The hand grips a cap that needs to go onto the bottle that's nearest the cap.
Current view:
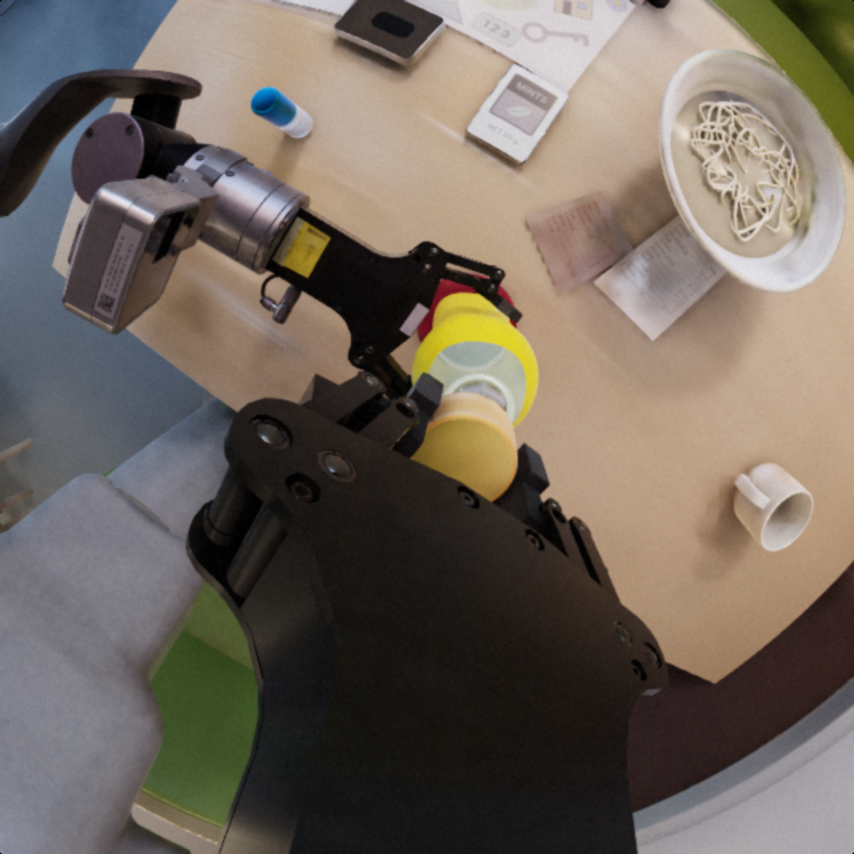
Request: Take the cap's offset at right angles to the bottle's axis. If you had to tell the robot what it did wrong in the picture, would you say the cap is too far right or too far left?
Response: I'd say it's too far left.
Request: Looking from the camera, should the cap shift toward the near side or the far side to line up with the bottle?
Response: Far side
